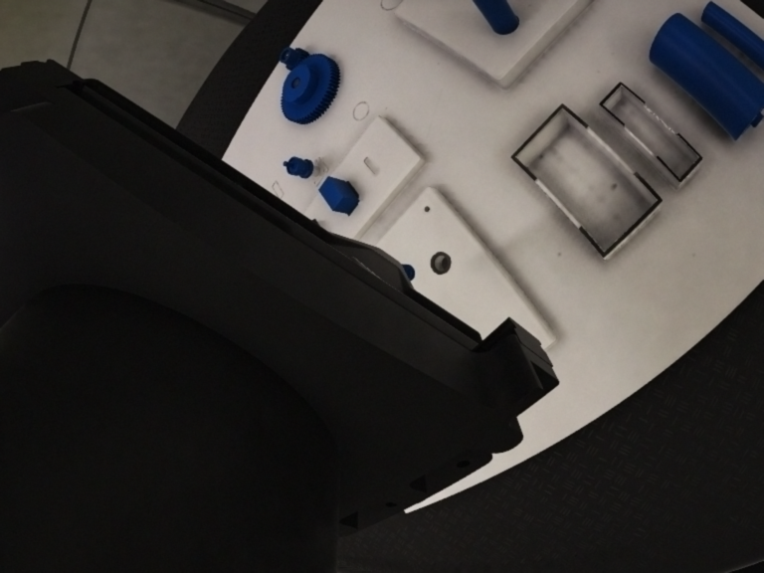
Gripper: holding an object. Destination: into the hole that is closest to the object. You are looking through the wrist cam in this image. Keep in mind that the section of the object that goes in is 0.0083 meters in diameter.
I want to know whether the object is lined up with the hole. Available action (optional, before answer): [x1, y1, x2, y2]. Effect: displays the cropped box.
[390, 220, 490, 320]
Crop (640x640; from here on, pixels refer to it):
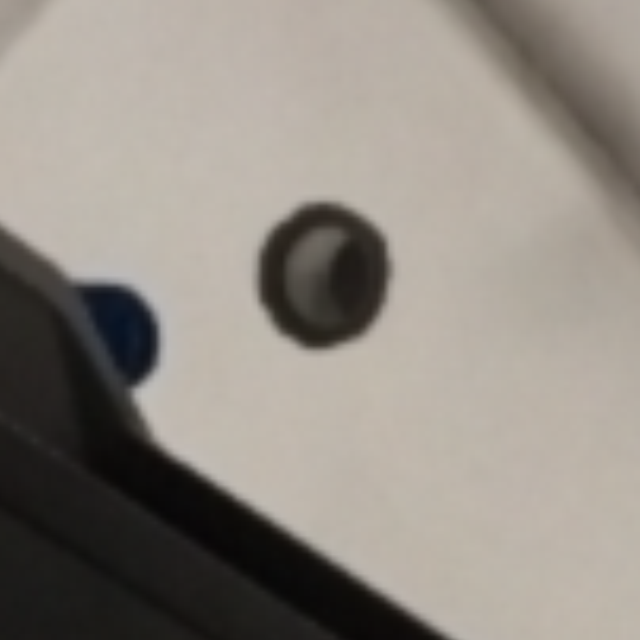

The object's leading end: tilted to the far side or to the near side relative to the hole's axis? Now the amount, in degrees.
Can't tell exactly from this view: somewhere between 23 deg to the near side and 11 deg to the far side. A closer look or another angle would help.

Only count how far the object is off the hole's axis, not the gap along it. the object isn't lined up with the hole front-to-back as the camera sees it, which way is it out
forward, toward the camera

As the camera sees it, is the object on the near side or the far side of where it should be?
the near side

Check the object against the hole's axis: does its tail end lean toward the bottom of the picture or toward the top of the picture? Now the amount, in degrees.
Can't tell exactly from this view: somewhere between 7 deg up and 27 deg down. A closer look or another angle would help.
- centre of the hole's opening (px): (322, 276)
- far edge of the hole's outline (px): (277, 275)
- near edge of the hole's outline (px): (368, 276)
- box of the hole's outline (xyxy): [278, 225, 368, 326]
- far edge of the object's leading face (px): (57, 338)
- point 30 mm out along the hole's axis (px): (141, 267)
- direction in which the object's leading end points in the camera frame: [0.51, -0.05, 0.86]
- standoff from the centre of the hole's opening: 40.0 mm
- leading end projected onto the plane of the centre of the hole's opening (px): (357, 339)
